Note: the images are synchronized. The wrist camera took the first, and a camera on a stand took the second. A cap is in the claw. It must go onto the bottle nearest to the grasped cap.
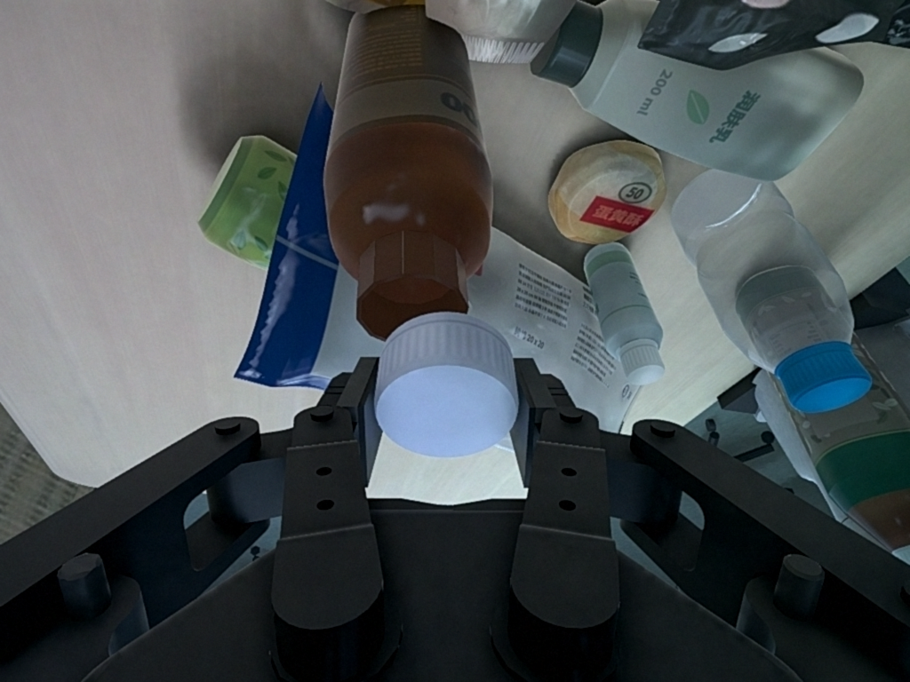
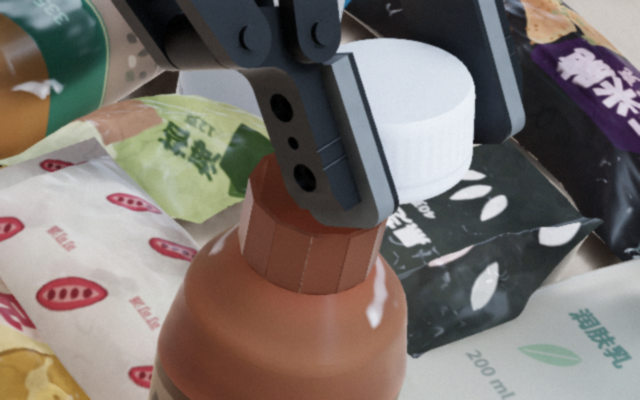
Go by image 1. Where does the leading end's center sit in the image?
(446,361)
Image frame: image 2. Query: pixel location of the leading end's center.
(386,158)
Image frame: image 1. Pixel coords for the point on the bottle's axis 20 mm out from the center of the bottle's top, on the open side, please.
(413,369)
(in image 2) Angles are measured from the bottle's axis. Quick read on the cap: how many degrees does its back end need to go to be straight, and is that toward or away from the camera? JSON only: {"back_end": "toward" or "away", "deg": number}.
{"back_end": "toward", "deg": 4}
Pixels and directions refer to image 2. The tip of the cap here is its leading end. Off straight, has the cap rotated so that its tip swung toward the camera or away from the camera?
Toward the camera
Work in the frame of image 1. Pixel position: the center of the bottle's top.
(412,313)
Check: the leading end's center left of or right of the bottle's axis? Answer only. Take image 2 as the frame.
right
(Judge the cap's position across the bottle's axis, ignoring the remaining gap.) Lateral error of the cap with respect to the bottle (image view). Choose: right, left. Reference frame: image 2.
Right
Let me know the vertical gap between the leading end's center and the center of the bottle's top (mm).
11.3 mm
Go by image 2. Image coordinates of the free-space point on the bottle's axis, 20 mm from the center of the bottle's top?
(336,122)
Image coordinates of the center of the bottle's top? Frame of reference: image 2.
(320,191)
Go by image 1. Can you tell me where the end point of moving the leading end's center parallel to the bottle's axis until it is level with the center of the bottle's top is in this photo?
(444,331)
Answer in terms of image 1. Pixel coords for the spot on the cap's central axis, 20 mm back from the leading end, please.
(446,413)
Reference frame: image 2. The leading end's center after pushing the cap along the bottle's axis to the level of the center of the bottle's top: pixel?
(376,196)
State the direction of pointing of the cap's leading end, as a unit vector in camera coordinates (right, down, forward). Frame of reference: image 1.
[-0.01, -0.66, 0.75]
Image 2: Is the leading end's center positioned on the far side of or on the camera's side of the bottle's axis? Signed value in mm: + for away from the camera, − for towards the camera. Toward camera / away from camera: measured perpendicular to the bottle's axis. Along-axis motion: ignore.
3.0
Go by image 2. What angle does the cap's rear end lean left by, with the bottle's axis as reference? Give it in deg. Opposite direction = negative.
11
